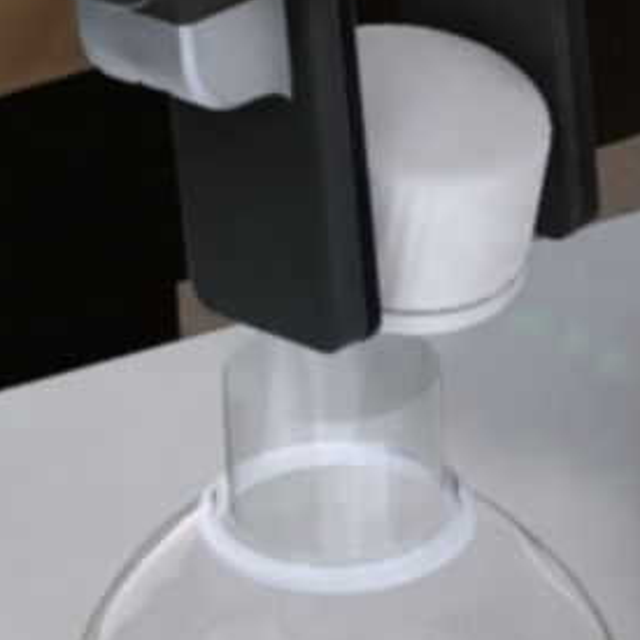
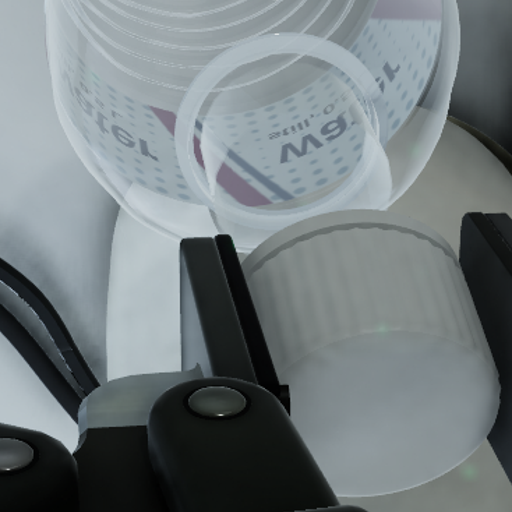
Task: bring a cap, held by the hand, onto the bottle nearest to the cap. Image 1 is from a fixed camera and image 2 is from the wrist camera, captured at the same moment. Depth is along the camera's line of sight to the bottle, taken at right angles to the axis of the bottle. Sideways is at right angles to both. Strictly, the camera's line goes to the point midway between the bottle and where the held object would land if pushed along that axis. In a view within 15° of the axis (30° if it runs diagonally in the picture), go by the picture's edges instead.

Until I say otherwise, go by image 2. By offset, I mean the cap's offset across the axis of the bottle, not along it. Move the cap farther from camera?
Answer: No
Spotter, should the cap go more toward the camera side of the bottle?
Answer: Yes
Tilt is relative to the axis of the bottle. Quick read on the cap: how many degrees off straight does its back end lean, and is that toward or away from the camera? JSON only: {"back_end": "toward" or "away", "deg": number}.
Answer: {"back_end": "away", "deg": 13}
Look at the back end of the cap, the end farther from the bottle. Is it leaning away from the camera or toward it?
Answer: Away
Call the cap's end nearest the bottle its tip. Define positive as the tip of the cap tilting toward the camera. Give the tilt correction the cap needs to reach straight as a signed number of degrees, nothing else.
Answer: -13
